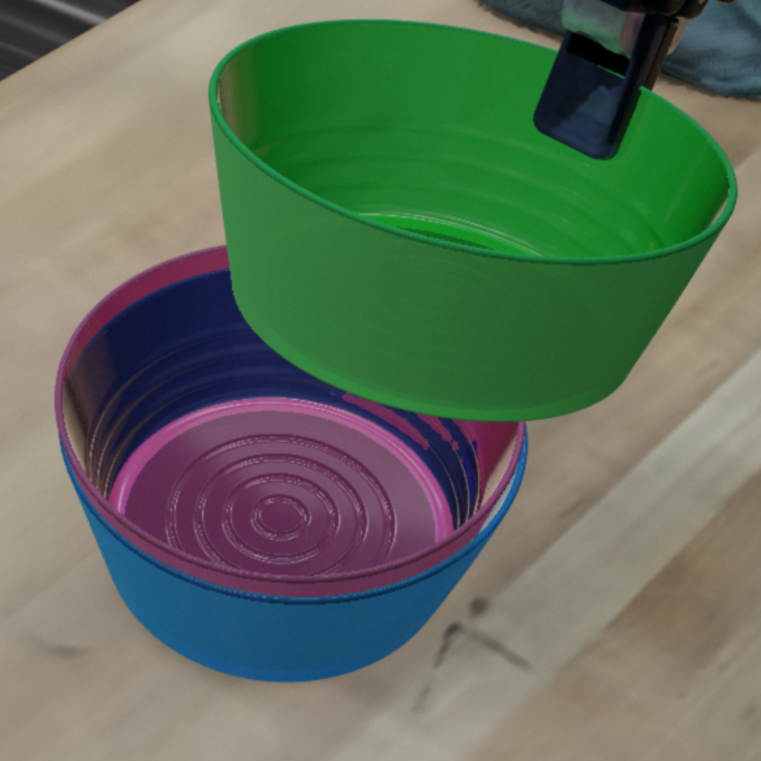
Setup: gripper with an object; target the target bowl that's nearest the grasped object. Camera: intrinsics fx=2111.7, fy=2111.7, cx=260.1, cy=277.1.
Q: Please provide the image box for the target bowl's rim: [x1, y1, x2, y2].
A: [62, 245, 516, 573]

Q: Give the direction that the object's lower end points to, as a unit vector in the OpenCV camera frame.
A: [-0.17, 0.86, 0.48]

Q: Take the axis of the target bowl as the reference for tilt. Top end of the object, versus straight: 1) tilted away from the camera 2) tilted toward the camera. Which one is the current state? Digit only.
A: 1

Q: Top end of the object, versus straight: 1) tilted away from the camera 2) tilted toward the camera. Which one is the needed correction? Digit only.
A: 2

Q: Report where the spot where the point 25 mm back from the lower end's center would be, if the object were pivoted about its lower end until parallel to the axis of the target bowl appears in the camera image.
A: [442, 237]

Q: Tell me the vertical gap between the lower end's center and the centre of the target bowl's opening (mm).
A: 44.8 mm

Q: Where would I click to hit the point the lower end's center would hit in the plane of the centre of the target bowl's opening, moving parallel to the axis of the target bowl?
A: [411, 449]

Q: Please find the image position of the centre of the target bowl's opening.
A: [289, 396]

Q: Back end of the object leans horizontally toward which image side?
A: Right

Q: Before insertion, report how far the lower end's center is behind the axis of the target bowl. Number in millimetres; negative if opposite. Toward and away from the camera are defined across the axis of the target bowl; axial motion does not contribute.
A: -13.2

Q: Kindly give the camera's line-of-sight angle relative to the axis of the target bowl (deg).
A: 45°

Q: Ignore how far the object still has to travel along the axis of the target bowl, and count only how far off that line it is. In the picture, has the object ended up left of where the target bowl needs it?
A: No

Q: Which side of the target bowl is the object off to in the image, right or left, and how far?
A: Right, 31.8 mm

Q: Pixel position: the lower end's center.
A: [430, 317]
